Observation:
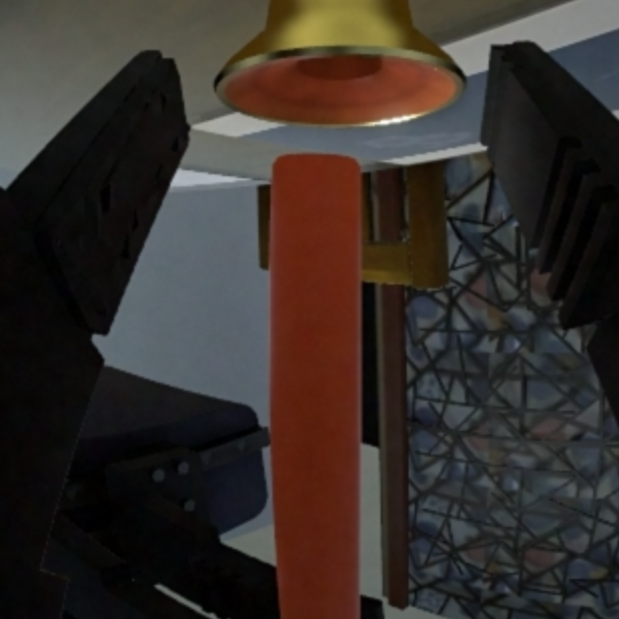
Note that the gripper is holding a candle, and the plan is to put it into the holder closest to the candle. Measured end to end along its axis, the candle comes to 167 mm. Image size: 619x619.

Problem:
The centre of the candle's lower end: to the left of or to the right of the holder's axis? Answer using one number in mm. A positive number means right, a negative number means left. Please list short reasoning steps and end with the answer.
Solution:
Leading end at (316, 160), holder at (340, 99)
Gap along the axis ≈ 8.7 mm
Pushed straight in, it lands at (316, 96)
Its miss has a component of 24.0 px left
Scale that way ≈ 7.28 px/mm
Offset = 24.0 / 7.28 = 3.3 mm
Answer: -3.3
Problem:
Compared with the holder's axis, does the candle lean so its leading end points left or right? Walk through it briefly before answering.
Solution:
Leading end at (316, 160)
50 mm back along its center line: (316, 509)
If it were straight, that would be at (327, 508)
The difference has a component of 10.3 px left
At about 7.66 px/mm, that's 10.3 / 7.66 = 1.3 mm
Its rear end leans asin(1.3 / 50) = 1° that way, so its leading end points right
Answer: Right
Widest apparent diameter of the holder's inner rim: 222 px
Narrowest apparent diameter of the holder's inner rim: 65 px
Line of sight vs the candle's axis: 81 deg
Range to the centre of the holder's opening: 6.6 cm
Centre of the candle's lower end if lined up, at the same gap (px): (341, 161)
